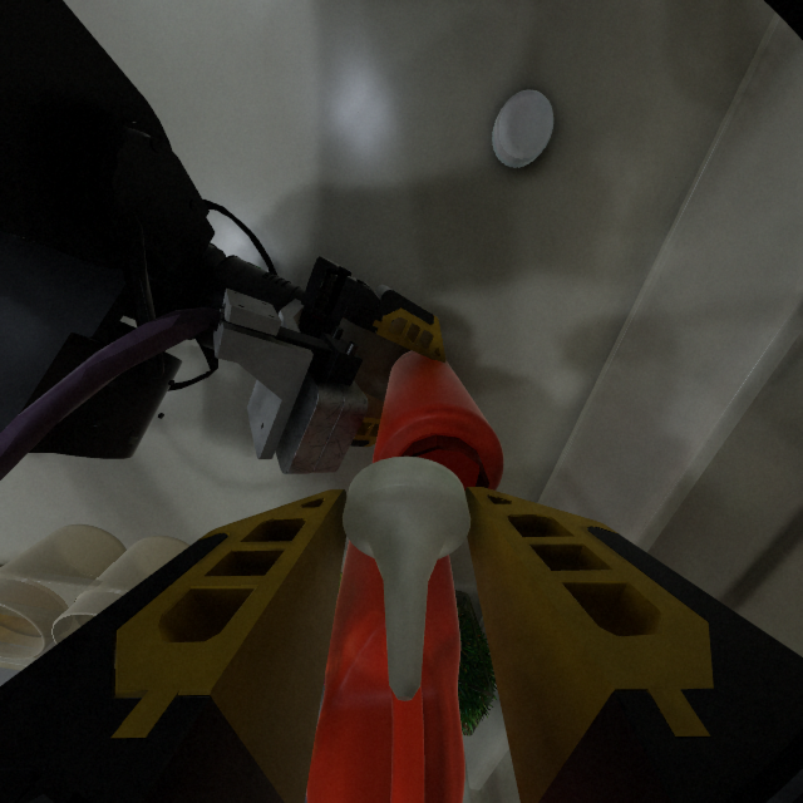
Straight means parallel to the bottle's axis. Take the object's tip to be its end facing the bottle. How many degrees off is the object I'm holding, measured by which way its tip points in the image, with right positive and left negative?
2°
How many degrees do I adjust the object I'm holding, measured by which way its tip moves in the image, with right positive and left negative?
-2°
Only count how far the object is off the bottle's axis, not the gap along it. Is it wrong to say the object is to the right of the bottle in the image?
Yes
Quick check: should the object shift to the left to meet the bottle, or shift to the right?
It should shift to the right.
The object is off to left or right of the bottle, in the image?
Left
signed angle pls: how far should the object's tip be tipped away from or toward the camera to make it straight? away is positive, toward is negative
+11°
